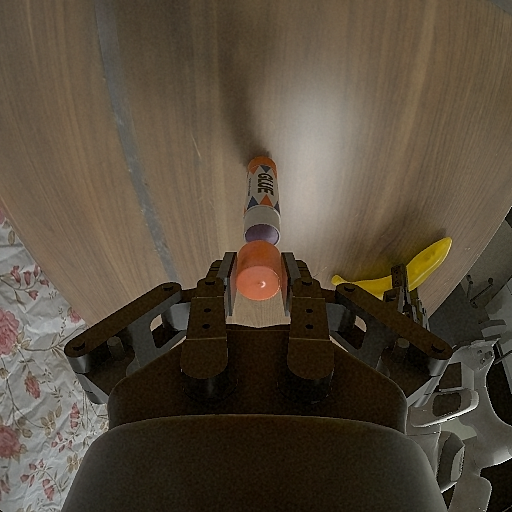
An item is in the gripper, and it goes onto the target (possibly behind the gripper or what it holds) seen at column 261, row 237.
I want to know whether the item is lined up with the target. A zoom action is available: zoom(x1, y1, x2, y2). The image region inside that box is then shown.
zoom(180, 190, 310, 320)
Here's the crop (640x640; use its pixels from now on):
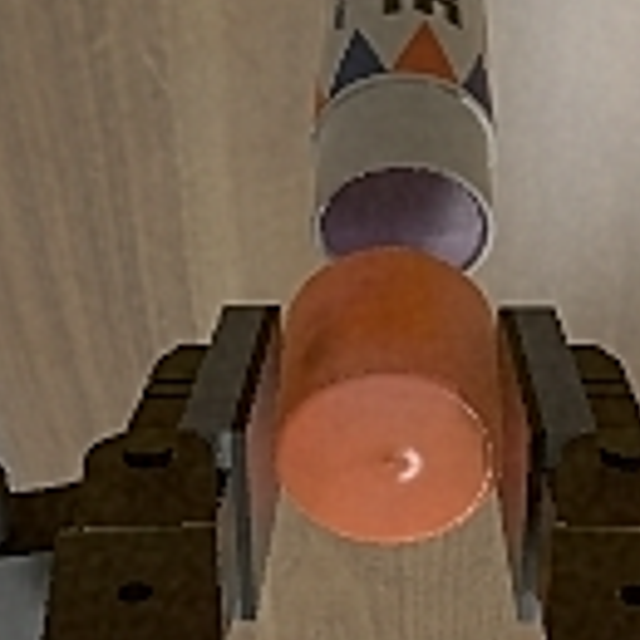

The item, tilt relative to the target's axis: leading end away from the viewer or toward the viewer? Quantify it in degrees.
Away, 13 degrees

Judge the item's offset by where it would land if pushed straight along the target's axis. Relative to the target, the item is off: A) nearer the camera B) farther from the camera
B
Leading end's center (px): [390, 338]
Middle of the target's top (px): [403, 232]
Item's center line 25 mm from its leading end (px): [387, 463]
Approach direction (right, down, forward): [0.02, -0.73, 0.68]
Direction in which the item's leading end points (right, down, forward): [0.02, -0.55, 0.83]
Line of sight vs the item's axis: 34 degrees
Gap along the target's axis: 16.5 mm
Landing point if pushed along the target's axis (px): [391, 249]
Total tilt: 13 degrees
